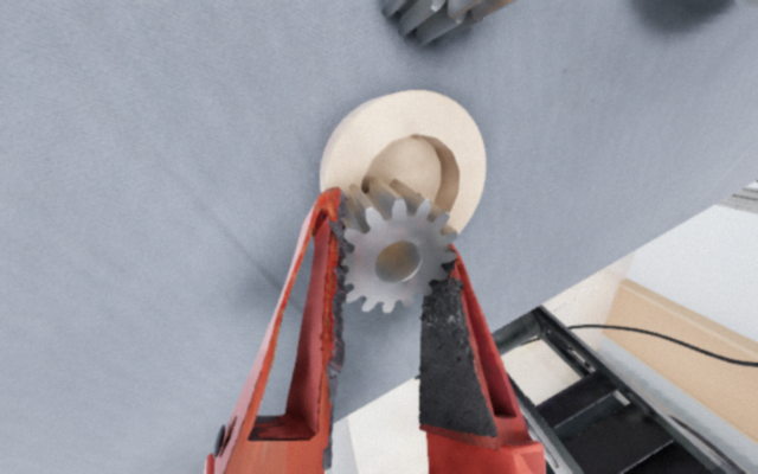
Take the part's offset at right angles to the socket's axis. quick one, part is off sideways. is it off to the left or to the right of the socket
to the left
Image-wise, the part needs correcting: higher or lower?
Higher
